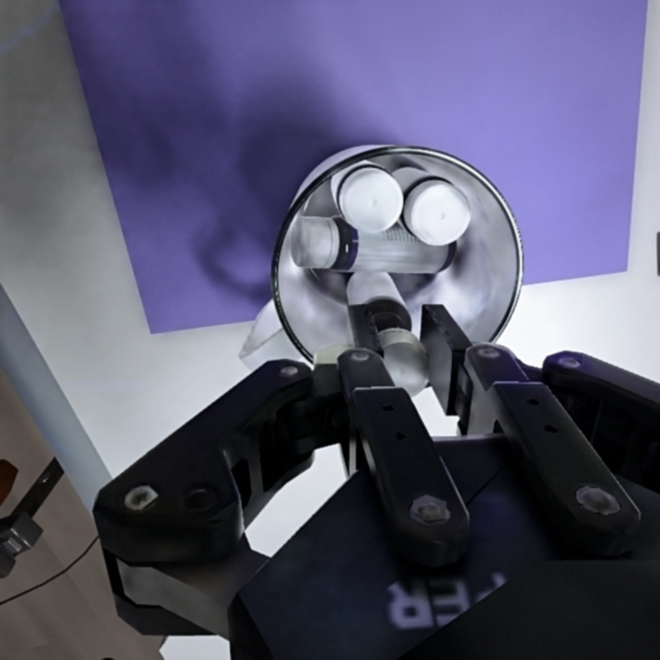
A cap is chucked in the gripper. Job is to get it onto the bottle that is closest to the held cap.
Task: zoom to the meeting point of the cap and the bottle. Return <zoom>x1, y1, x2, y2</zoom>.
<zoom>310, 300, 440, 430</zoom>
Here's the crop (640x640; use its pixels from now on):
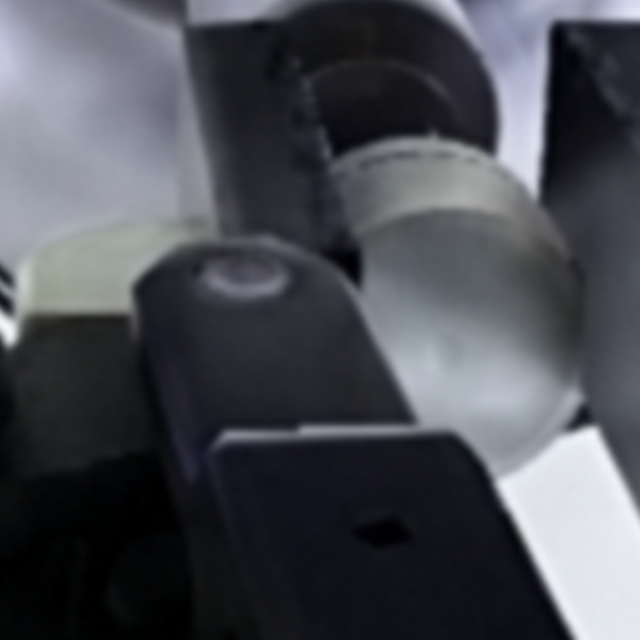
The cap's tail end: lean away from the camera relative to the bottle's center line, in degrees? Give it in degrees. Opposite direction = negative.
-0.7
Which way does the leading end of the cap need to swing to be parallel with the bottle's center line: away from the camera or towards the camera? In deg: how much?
Towards, 0.7°
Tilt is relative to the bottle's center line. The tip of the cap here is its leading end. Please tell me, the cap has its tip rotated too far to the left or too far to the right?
Too far to the left.
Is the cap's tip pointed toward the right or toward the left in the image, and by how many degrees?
Toward the left, 2.6°
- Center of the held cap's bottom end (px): (406, 279)
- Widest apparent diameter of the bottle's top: 204 px
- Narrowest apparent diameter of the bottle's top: 187 px
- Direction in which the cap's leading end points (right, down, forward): [-0.06, -0.32, 0.95]
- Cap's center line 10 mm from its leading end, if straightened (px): (426, 338)
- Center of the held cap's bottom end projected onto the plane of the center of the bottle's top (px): (369, 169)
